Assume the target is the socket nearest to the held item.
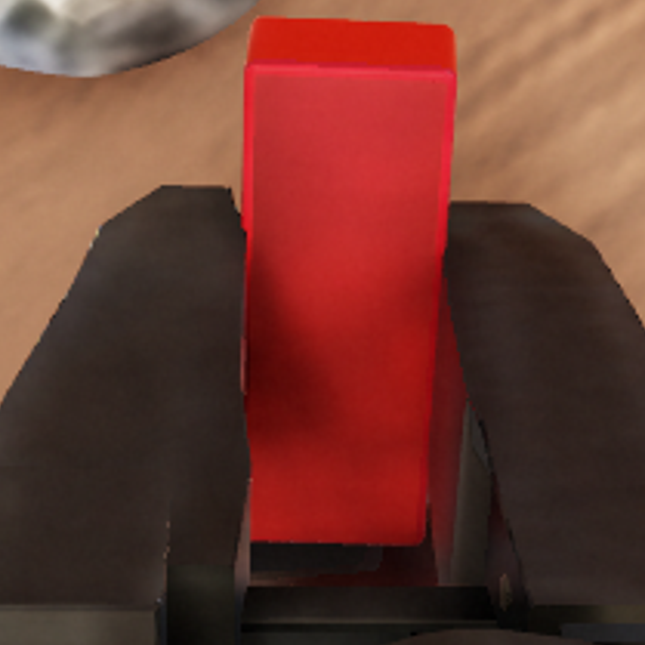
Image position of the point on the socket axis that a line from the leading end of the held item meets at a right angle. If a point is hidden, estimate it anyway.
(262, 506)
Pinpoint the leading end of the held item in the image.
(332, 514)
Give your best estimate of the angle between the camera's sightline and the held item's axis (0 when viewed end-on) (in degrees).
47
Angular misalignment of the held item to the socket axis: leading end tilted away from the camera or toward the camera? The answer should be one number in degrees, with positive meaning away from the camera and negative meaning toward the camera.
-1
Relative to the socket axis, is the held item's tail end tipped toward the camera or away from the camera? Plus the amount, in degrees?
1 degree away
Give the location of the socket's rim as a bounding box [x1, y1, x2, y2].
[159, 473, 374, 580]
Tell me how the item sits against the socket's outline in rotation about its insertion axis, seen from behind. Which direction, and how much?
Counterclockwise, 4 degrees
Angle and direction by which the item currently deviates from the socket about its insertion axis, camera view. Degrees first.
4° counterclockwise
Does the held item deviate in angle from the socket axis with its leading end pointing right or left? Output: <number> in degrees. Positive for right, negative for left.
-15
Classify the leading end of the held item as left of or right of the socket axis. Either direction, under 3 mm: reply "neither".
right
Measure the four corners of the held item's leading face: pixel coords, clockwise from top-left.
(242, 479), (423, 485), (424, 550), (235, 544)
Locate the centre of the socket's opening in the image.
(268, 525)
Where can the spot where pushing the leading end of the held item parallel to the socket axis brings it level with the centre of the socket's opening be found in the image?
(337, 533)
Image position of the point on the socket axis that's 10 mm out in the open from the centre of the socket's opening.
(243, 450)
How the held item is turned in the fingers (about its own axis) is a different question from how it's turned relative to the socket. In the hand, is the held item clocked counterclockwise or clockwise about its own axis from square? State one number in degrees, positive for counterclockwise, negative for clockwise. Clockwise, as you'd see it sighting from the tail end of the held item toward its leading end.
-2
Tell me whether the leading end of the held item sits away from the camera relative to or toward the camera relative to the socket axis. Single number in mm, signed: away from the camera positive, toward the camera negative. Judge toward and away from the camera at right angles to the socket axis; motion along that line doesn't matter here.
-3.8
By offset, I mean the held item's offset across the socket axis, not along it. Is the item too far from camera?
No
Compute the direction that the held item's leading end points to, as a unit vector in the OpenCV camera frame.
[-0.07, 0.87, 0.49]
